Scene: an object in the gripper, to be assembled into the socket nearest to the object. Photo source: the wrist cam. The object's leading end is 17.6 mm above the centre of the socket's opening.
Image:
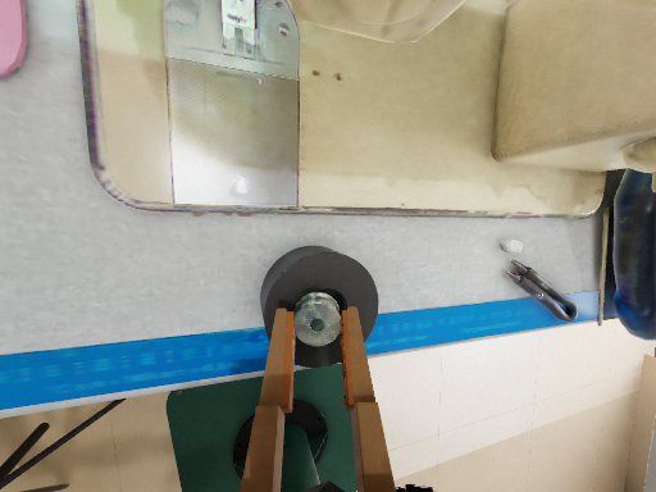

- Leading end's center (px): (317, 312)
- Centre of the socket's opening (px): (325, 311)
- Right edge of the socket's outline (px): (347, 309)
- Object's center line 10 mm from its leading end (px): (317, 324)
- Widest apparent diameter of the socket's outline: 48 px
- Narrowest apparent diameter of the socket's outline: 42 px
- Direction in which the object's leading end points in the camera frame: [-0.04, -0.25, 0.97]
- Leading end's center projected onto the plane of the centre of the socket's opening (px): (308, 300)

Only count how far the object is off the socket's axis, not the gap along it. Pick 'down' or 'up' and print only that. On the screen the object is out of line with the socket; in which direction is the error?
up

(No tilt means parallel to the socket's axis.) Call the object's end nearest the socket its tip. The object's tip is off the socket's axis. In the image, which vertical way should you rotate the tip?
Down

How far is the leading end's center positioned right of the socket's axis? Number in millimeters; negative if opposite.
-9.5

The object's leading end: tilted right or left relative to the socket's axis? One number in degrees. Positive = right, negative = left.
+16
